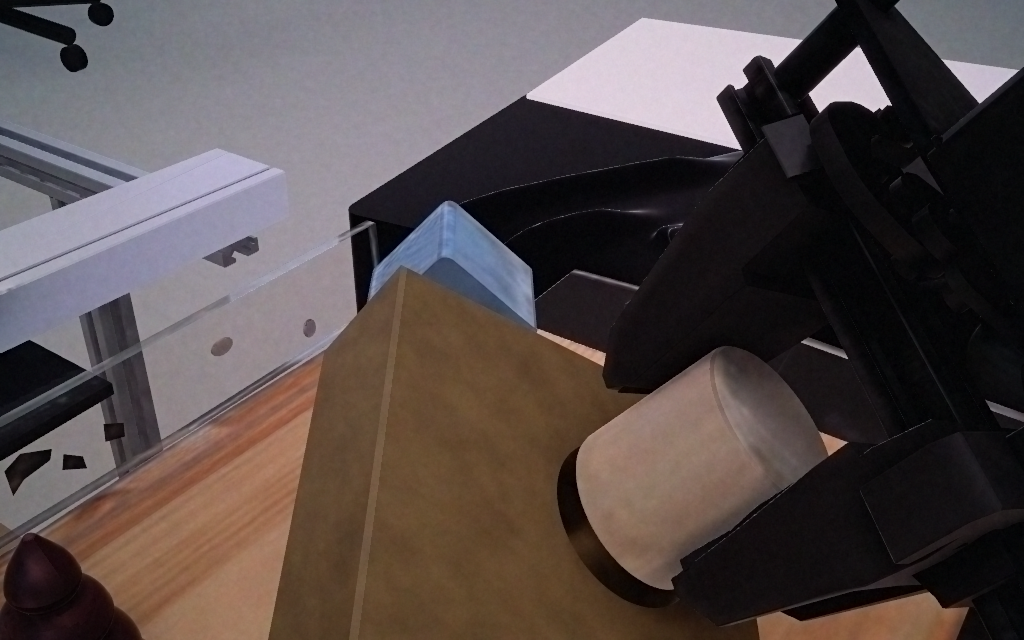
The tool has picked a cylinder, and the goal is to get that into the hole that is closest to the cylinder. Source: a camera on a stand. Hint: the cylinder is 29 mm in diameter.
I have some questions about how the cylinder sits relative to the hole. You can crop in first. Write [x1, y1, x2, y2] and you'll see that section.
[500, 210, 930, 640]
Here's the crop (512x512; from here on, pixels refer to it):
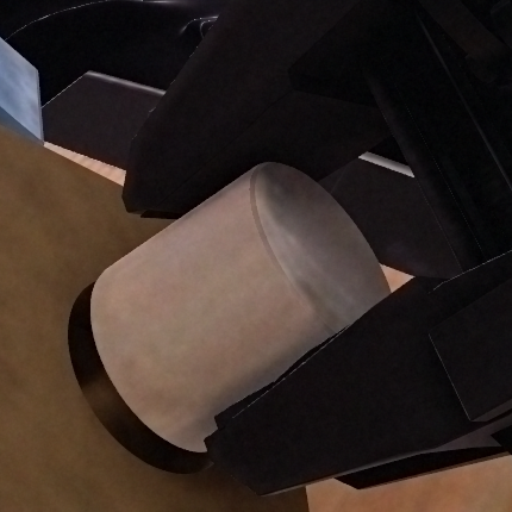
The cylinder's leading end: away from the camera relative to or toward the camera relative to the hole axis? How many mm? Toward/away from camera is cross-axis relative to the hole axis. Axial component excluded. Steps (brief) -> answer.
Leading end at (160, 357), hole at (152, 371)
Gap along the axis ≈ 4.3 mm
Pushed straight in, it lands at (141, 370)
Its miss has a component of 8.9 px toward the camera
Scale that way ≈ 4.41 px/mm
Offset = 8.9 / 4.41 = 2.0 mm
Final answer: Toward, 2.0 mm
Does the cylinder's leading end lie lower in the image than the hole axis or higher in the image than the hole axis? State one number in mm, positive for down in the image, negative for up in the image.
-1.0
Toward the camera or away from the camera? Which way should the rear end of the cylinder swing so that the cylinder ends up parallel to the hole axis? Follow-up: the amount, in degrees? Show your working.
If it were straight, the cylinder would be seen about 52° from end-on
It's seen about 58° from end-on
Its rear end leans 58 - 52 = 6° away from the camera, so its leading end points toward the camera
Final answer: Toward, 6°
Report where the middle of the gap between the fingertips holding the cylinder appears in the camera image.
(222, 321)
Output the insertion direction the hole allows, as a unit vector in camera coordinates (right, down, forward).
[-0.58, 0.55, 0.61]
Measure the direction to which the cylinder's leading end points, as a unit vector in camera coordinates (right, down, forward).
[-0.66, 0.54, 0.52]
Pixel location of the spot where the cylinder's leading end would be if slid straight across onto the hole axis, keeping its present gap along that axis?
(171, 358)
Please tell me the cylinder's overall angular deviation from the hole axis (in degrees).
7°
